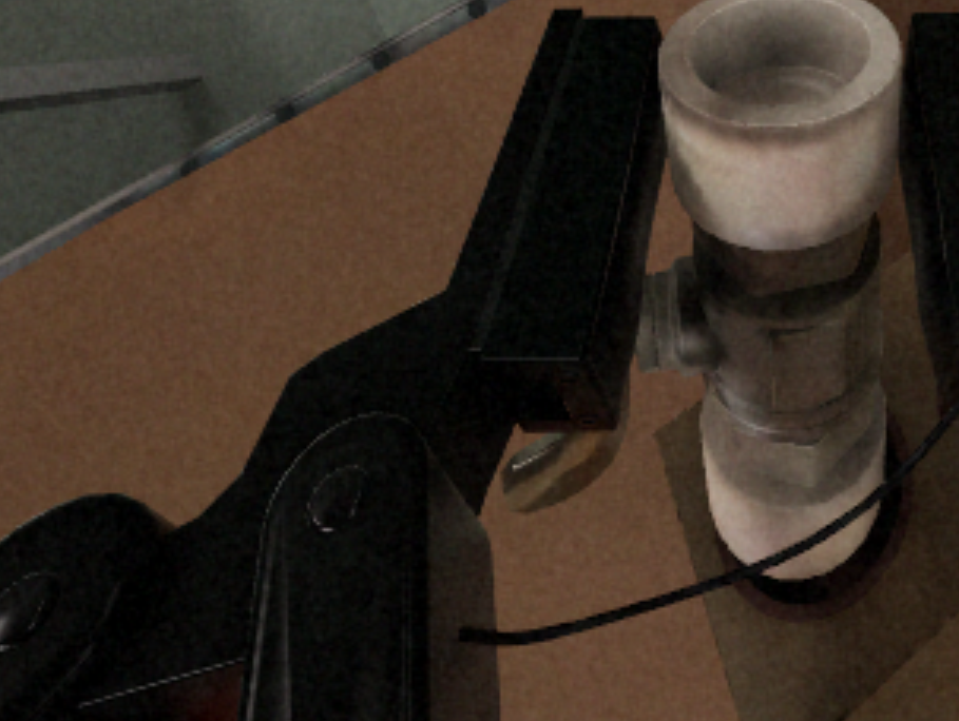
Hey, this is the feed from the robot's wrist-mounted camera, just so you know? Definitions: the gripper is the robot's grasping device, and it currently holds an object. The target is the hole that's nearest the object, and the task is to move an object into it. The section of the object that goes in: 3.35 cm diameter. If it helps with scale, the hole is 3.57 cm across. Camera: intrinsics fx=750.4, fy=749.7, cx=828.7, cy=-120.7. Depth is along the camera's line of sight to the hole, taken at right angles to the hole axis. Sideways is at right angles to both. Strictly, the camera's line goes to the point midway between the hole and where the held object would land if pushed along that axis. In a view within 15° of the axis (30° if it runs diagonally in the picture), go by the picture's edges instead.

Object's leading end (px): (796, 472)
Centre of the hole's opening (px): (812, 486)
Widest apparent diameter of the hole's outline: 219 px
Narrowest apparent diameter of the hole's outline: 171 px
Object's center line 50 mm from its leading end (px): (789, 291)
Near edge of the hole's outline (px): (859, 580)
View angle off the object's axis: 28°
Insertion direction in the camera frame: [0.26, 0.87, 0.41]
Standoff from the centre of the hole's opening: 0.63 cm
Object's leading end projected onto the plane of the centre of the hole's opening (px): (805, 489)

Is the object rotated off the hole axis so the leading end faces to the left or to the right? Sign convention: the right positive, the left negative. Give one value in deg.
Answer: -13

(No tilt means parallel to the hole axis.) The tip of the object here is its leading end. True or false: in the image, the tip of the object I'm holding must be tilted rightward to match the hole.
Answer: True
